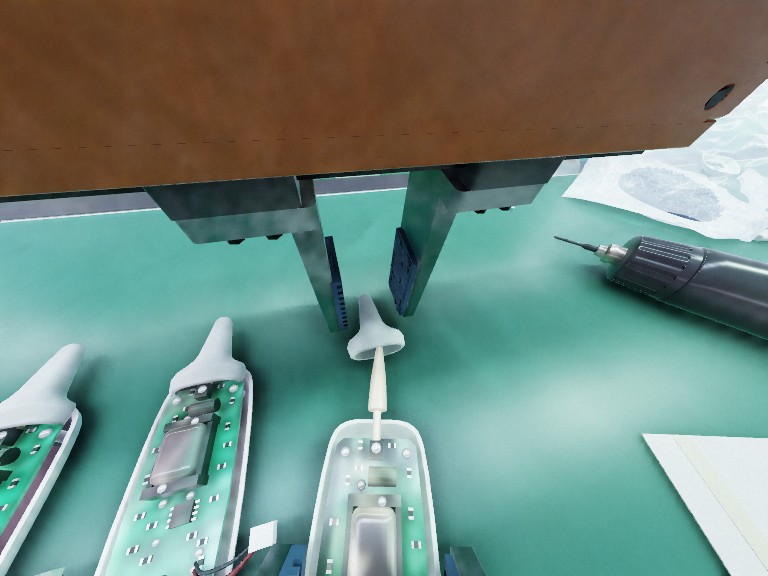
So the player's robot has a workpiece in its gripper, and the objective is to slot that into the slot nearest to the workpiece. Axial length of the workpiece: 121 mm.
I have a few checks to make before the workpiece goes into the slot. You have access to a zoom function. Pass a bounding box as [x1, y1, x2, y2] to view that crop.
[320, 300, 450, 430]
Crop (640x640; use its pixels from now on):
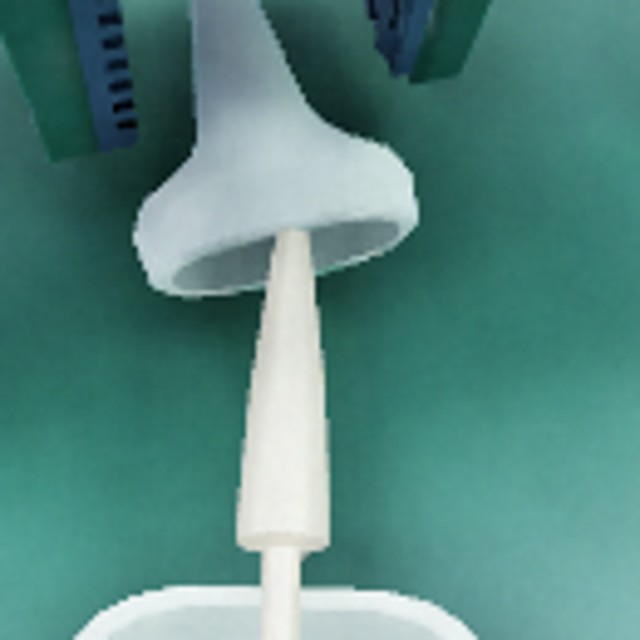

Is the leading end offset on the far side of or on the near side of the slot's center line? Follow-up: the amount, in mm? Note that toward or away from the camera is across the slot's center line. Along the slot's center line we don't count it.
6.8 mm to the near side

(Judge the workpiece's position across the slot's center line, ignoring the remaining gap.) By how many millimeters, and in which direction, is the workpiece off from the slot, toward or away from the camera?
6.8 mm toward the camera

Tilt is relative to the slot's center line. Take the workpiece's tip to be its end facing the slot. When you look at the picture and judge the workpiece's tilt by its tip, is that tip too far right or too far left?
The tip is too far right.

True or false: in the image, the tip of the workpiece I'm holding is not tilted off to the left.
True

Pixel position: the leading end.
(292, 235)

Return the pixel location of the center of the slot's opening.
(288, 254)

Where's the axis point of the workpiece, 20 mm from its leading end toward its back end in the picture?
(284, 477)

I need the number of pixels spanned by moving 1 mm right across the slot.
10.7

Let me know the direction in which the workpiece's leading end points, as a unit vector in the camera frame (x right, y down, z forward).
[0.02, -0.75, 0.66]

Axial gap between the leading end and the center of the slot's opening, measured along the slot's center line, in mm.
1.8 mm

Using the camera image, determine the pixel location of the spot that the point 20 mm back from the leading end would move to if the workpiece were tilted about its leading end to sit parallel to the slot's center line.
(354, 467)

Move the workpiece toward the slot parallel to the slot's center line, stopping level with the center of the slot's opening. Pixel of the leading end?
(287, 218)
